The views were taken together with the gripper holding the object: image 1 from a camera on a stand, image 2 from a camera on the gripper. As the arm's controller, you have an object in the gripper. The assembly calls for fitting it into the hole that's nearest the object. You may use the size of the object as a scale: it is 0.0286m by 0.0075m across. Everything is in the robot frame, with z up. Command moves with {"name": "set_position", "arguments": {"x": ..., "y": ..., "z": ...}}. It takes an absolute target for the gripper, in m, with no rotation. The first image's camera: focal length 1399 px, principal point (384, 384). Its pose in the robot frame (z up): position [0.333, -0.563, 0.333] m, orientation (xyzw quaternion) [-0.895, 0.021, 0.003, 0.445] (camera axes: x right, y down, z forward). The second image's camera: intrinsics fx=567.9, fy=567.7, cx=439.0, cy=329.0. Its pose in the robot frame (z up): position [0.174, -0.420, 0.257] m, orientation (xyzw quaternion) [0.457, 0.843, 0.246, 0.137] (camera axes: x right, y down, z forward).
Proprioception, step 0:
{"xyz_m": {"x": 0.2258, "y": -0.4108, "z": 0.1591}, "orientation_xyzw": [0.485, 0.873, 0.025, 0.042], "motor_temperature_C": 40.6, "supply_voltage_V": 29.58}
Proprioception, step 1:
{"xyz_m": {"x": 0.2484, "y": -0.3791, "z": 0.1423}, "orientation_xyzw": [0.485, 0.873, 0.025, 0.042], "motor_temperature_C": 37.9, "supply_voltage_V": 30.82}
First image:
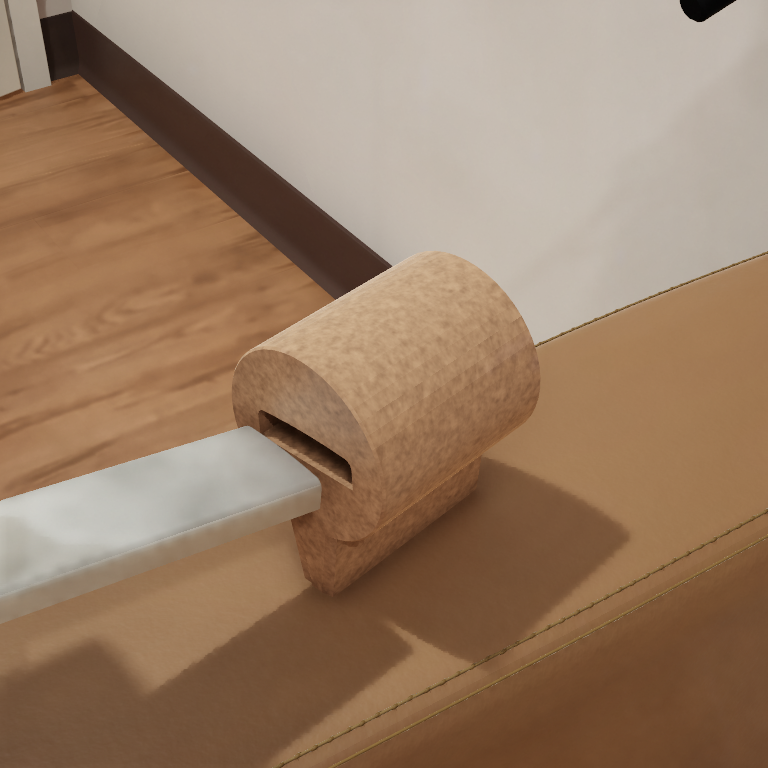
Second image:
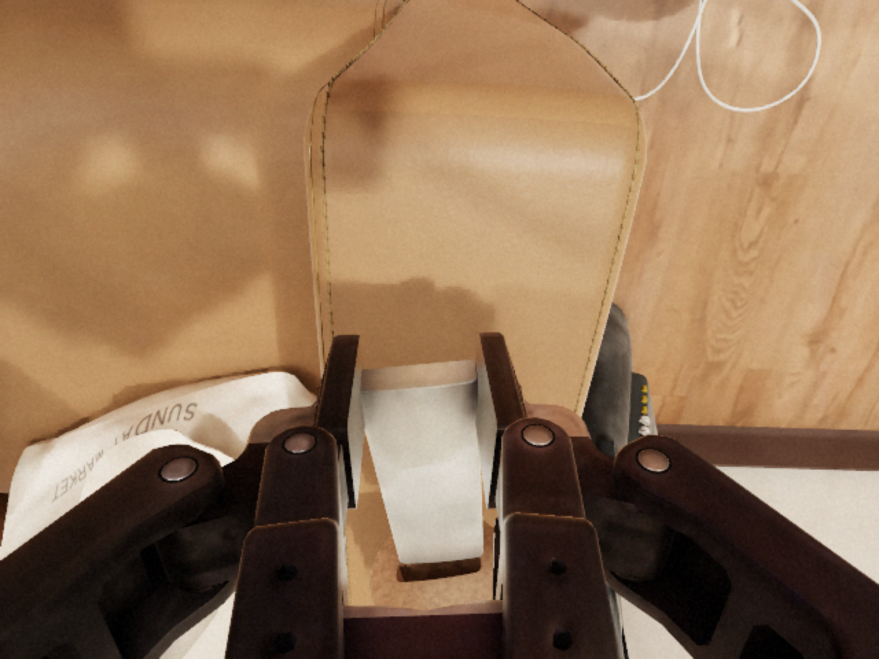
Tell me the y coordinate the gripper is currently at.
-0.3791
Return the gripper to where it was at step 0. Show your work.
Now at {"x": 0.2484, "y": -0.3791, "z": 0.1423}
Move by {"x": -0.0226, "y": -0.0317, "z": 0.0168}
x: 0.2484 - 0.0226 = 0.2258
y: -0.3791 - 0.0317 = -0.4108
z: 0.1423 + 0.0168 = 0.1591
So: {"name": "set_position", "arguments": {"x": 0.2258, "y": -0.4108, "z": 0.1591}}
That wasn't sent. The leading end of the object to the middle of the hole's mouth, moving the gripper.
{"name": "set_position", "arguments": {"x": 0.2531, "y": -0.3771, "z": 0.1449}}
